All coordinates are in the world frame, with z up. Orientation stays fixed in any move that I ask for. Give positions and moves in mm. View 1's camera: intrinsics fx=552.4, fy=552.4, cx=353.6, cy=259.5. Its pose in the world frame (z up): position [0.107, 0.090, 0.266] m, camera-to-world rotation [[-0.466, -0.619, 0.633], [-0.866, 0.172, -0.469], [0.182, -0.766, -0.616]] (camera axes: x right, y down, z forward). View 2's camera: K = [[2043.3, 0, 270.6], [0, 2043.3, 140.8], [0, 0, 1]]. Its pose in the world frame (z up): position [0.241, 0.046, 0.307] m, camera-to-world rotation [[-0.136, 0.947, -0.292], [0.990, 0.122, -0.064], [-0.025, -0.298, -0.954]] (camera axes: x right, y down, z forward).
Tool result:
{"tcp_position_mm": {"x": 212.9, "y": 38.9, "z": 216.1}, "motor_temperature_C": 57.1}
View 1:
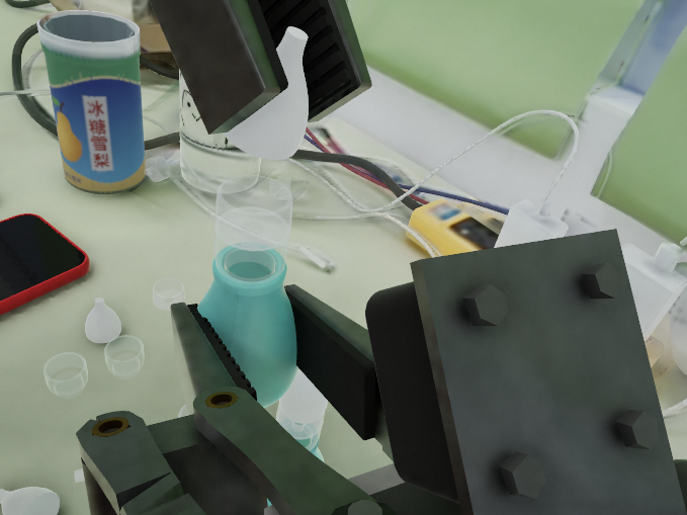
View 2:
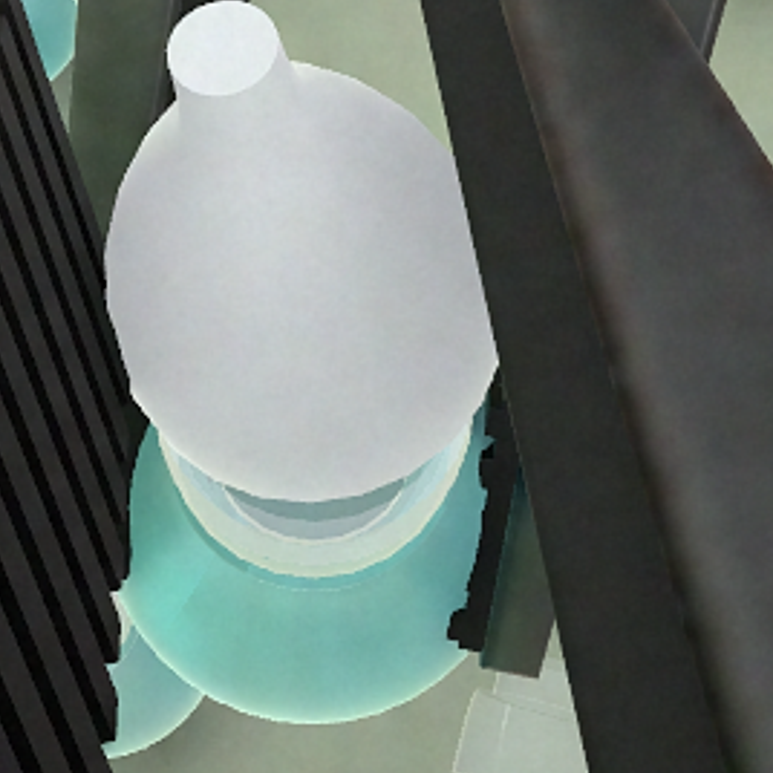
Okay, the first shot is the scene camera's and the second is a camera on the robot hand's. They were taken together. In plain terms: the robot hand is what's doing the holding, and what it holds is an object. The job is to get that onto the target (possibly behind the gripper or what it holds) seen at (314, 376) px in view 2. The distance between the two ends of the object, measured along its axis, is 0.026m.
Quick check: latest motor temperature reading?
57.1 C
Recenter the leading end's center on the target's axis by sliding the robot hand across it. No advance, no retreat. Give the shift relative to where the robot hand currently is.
{"x": -0.4, "y": -0.2, "z": 0.0}
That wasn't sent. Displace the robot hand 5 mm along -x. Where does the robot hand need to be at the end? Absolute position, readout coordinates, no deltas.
{"x": 207.9, "y": 38.9, "z": 216.1}
